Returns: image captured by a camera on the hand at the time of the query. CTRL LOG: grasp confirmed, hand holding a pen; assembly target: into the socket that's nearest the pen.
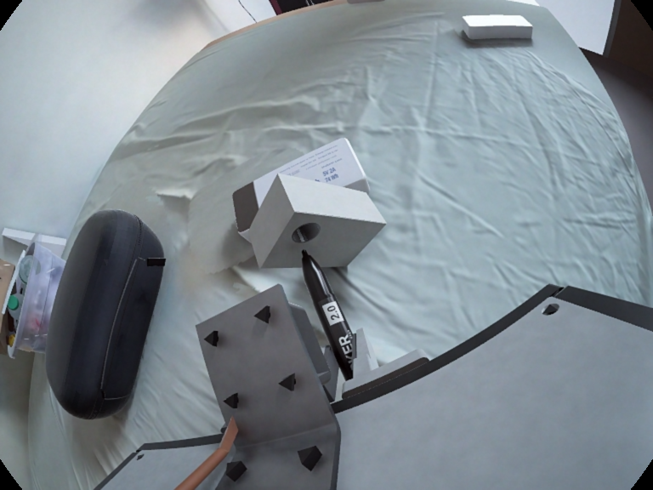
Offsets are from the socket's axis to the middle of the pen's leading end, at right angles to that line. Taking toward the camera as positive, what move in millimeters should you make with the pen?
11.7 mm
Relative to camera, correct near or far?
Near
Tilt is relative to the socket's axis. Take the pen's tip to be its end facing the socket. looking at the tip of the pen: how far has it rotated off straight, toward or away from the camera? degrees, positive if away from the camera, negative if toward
-3°
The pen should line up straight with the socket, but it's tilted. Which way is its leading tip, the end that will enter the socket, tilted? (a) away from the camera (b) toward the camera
b
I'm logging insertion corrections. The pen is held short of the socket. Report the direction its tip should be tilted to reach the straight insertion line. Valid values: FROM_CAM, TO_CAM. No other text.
FROM_CAM
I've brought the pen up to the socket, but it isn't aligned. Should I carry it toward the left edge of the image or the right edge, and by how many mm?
The right edge, 6.3 mm
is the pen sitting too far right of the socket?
no
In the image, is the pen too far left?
Yes
